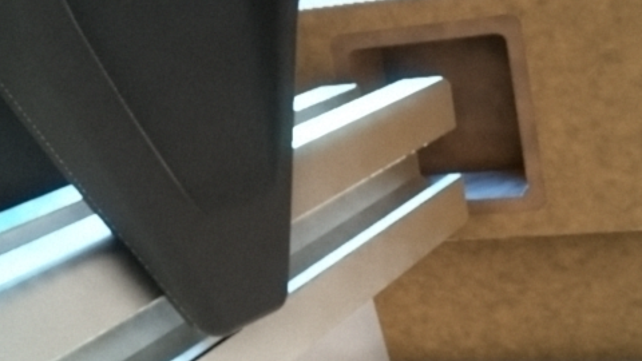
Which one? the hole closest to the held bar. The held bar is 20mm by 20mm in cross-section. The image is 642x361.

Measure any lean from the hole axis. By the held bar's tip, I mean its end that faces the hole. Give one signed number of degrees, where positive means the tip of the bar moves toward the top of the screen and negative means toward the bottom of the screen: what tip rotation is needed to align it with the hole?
2
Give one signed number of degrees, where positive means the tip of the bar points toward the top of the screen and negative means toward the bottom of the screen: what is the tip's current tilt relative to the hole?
-2
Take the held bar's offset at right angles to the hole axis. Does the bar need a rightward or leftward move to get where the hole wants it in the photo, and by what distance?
Rightward, 4 mm
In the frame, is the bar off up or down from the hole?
down
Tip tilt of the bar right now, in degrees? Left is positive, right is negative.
-6°
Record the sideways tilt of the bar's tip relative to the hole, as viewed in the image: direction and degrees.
Right, 6°
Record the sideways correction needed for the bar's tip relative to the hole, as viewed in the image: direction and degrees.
Left, 6°
